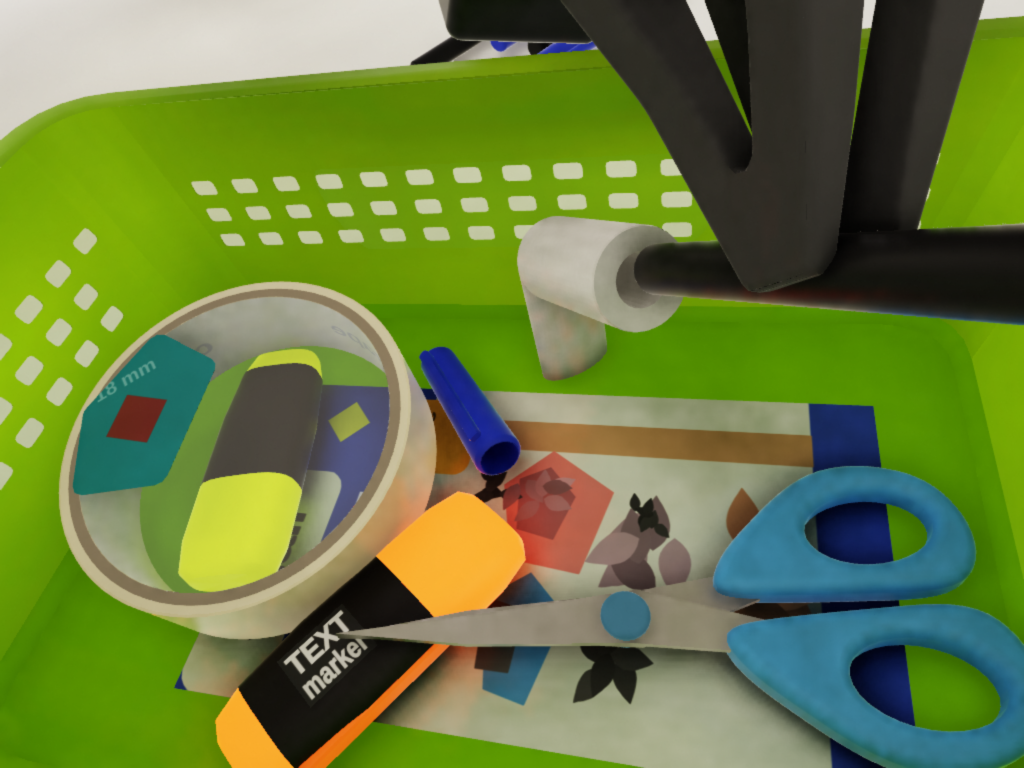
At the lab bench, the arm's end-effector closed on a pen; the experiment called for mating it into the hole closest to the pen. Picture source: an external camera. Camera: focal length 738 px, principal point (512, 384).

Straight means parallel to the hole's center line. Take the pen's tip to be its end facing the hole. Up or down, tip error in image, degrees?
Down 5°
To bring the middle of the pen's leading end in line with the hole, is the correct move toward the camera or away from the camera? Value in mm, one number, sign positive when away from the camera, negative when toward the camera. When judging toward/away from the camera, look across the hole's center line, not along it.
0.8
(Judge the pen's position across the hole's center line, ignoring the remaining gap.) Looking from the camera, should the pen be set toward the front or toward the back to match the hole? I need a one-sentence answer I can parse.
It should be set toward the back.
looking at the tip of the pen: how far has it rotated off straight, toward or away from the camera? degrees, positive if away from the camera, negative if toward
+3°
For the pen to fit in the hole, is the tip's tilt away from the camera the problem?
Yes
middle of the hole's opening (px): (642, 279)
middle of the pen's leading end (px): (654, 269)
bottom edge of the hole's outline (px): (634, 308)
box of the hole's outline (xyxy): [615, 250, 667, 308]
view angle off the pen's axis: 28°
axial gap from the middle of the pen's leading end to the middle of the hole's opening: 5.0 mm
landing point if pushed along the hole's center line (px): (641, 266)
